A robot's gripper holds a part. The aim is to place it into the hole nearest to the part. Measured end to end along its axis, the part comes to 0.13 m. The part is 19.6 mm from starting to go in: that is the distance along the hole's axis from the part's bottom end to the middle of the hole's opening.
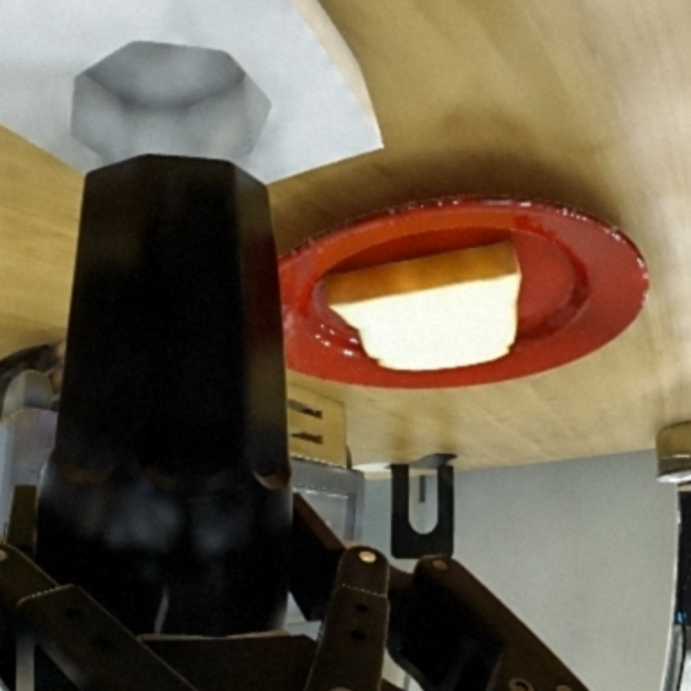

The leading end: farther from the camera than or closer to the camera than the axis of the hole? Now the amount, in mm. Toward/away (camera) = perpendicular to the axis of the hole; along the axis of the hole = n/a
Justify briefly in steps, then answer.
Leading end at (173, 188), hole at (167, 116)
Gap along the axis ≈ 19.6 mm
Pushed straight in, it lands at (171, 137)
Its miss has a component of 21.0 px farther from the camera
Scale that way ≈ 2.21 px/mm
Offset = 21.0 / 2.21 = 9.5 mm
Final answer: farther, 9.5 mm
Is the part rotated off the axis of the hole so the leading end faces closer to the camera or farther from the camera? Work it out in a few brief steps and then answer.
If it were straight, the part would be seen about 53° from end-on
It's seen about 69° from end-on
Its tail end leans 69 - 53 = 16° farther from the camera, so its leading end points closer to the camera
Final answer: closer
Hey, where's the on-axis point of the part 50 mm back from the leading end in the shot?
(172, 362)
